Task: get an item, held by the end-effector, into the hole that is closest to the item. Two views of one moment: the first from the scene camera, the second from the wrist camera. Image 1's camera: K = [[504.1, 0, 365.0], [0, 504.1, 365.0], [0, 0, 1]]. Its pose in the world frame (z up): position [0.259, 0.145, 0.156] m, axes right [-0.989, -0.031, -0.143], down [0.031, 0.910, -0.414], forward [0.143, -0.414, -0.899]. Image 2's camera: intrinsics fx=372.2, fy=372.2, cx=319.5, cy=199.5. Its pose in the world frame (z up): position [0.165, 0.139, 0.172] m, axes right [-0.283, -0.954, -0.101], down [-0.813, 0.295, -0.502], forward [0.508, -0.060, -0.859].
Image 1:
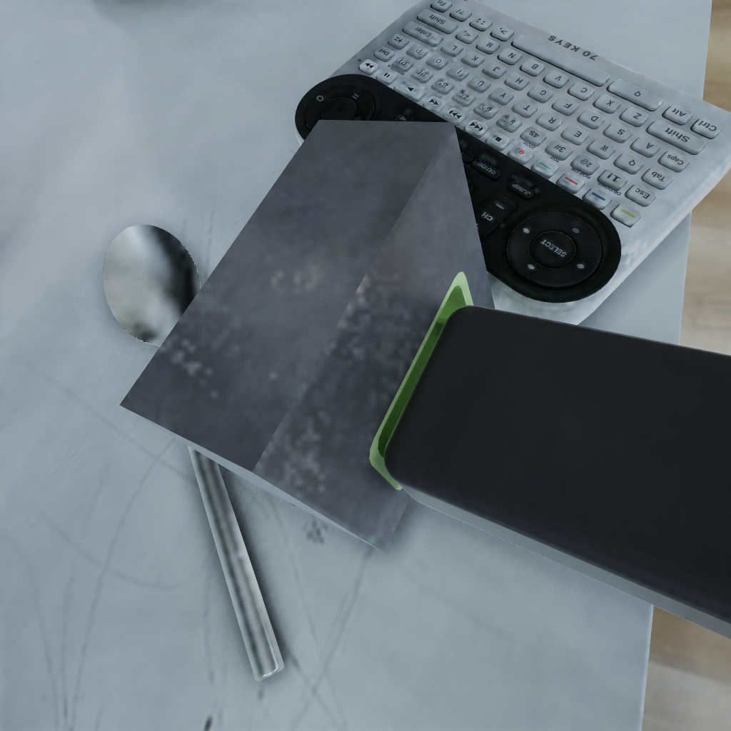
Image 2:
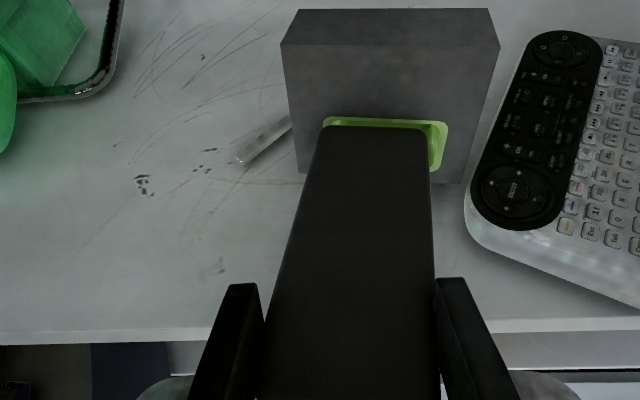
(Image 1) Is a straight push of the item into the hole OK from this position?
Not yet. Shift the item 3.9 mm toward the top of the picture and 2.0 mm away from the viewer. Then slide it straight in.

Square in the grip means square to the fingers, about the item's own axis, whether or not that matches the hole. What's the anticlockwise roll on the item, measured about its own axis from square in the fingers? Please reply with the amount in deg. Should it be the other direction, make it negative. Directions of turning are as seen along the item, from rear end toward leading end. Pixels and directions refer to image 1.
-0.6

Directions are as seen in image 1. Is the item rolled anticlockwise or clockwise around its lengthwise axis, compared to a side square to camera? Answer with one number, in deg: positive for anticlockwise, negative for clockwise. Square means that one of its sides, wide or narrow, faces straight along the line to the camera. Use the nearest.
-19.6

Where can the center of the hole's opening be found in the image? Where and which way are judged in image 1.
[431, 382]

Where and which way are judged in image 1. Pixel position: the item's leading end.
[426, 397]

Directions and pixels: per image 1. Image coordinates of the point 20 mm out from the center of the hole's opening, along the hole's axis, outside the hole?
[509, 406]

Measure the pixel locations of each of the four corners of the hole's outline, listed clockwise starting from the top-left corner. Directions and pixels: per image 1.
[458, 278], [474, 332], [405, 481], [373, 447]

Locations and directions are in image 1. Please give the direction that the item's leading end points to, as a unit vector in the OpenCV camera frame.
[-0.82, -0.25, 0.51]

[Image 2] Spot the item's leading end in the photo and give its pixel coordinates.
[372, 145]

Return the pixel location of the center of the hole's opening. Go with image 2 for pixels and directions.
[382, 145]

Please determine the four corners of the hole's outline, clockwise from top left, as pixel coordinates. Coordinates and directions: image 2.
[329, 119], [441, 124], [432, 169], [331, 163]

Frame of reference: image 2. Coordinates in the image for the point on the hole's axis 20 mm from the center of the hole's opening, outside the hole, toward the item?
[379, 176]

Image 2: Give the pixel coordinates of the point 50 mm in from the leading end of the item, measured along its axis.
[362, 233]

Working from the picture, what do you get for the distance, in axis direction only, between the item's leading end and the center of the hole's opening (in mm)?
1.0 mm

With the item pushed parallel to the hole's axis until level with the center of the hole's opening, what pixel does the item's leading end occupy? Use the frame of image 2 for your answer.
[372, 144]

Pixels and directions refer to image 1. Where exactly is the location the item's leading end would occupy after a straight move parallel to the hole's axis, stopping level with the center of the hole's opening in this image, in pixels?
[423, 396]

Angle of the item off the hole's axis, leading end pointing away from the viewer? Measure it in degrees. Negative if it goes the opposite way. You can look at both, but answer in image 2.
1.1
